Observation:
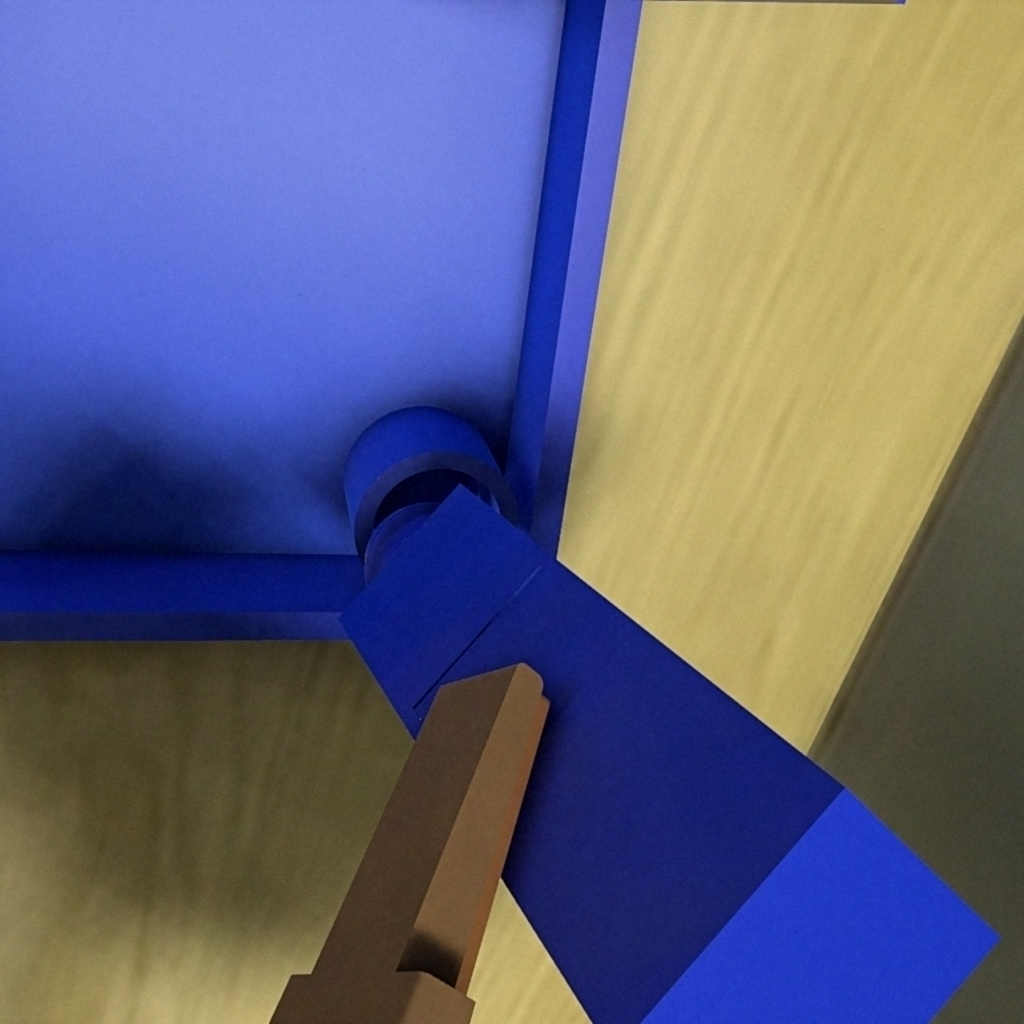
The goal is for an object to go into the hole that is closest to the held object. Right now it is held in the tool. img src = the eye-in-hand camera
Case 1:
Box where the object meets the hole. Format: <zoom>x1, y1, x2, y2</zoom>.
<zoom>190, 270, 820, 900</zoom>
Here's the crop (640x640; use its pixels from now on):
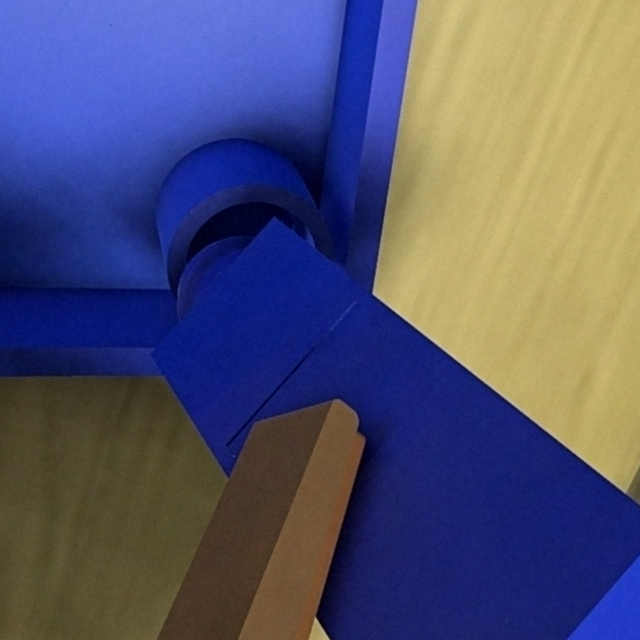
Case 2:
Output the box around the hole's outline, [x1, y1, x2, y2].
[186, 202, 315, 320]
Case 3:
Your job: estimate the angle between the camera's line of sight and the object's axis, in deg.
26
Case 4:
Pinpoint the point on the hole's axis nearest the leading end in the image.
[254, 271]
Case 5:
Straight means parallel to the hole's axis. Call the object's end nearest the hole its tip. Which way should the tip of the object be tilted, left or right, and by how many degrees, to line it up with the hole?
Right, 11 degrees
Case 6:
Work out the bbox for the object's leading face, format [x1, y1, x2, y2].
[176, 237, 282, 340]
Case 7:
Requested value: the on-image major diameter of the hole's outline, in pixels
131
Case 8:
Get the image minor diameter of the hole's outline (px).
115
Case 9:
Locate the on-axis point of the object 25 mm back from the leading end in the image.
[275, 337]
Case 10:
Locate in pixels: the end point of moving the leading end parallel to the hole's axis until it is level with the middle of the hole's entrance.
[227, 280]
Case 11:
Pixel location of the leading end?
[230, 289]
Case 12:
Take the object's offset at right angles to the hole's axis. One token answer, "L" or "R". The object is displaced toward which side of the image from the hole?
L
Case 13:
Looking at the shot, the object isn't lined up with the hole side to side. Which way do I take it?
Right
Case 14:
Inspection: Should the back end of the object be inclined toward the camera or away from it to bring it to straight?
The back end should be inclined 4° away from the camera.
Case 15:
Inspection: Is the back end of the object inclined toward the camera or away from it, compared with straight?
The back end is inclined 4° toward the camera.
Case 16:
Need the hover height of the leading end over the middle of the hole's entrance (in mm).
4.0
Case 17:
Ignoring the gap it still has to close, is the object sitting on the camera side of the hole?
No
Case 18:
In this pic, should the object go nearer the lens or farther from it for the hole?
Nearer
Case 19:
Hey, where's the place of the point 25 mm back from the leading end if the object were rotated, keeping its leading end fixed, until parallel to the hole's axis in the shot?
[251, 357]
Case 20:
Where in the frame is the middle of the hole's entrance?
[251, 262]
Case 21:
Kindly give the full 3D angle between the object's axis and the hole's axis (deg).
12
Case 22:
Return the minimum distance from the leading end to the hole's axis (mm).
5.5
